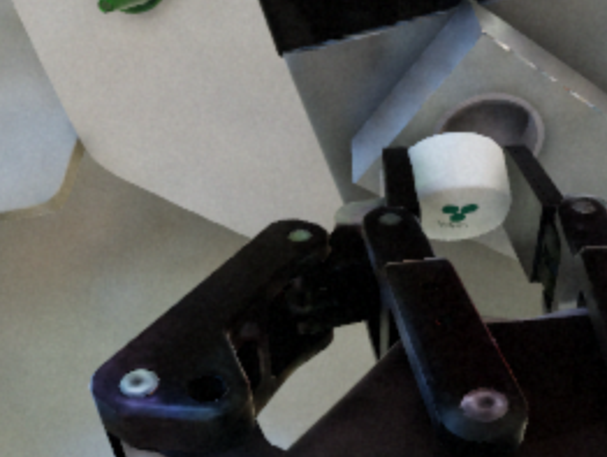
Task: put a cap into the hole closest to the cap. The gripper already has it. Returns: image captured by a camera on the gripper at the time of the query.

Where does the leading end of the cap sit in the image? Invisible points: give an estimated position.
[451, 162]
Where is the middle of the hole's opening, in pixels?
[487, 142]
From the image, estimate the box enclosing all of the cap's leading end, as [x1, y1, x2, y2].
[398, 130, 503, 191]
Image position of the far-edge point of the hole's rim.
[496, 179]
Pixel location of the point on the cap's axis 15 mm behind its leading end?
[457, 208]
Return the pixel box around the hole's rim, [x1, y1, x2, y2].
[436, 99, 537, 182]
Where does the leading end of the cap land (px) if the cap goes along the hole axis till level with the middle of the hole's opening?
[447, 143]
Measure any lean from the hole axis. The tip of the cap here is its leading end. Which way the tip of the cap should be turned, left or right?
It should be turned to the left.
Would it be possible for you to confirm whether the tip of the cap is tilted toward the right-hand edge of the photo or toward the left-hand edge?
It is tilted toward the right-hand edge.
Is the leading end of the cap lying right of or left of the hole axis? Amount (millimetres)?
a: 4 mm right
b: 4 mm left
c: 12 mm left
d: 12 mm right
c
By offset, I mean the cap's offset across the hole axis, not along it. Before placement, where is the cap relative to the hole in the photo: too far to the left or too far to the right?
It's too far to the left.
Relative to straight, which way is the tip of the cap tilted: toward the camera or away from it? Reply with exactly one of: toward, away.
toward
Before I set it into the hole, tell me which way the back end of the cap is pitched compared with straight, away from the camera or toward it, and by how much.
Away from the camera by 15°
